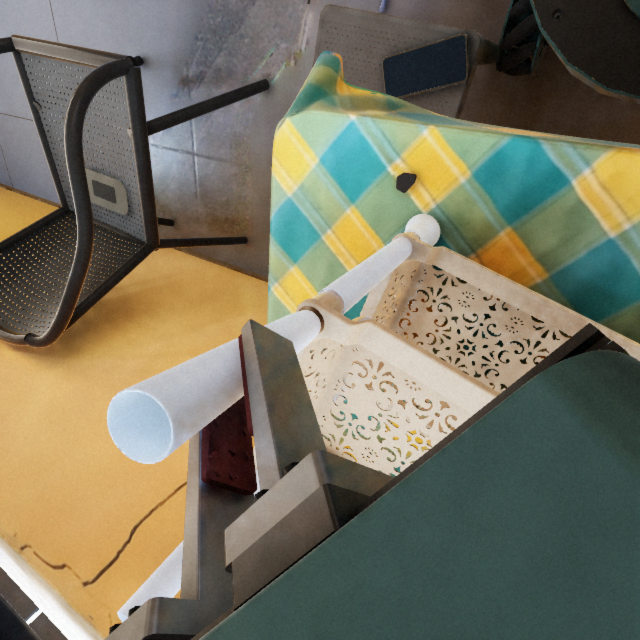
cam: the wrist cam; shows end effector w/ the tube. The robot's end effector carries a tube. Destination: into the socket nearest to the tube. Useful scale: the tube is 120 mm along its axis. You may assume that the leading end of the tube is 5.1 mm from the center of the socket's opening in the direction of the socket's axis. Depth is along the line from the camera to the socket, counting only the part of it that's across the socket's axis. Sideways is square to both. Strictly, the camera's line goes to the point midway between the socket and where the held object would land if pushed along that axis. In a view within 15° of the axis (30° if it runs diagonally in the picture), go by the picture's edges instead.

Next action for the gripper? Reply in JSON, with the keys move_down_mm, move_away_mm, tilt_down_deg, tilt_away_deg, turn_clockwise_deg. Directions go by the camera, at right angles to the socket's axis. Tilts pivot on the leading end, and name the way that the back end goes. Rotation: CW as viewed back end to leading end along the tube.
{"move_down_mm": -0.5, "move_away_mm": 0.4, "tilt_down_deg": 2, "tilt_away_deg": 21, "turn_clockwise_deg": 0}
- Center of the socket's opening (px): (310, 320)
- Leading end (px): (306, 324)
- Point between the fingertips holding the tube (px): (242, 364)
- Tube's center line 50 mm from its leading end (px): (266, 349)
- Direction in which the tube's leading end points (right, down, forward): [0.28, -0.18, 0.94]
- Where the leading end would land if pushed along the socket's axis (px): (311, 320)
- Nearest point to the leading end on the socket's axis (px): (305, 324)
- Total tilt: 21 deg
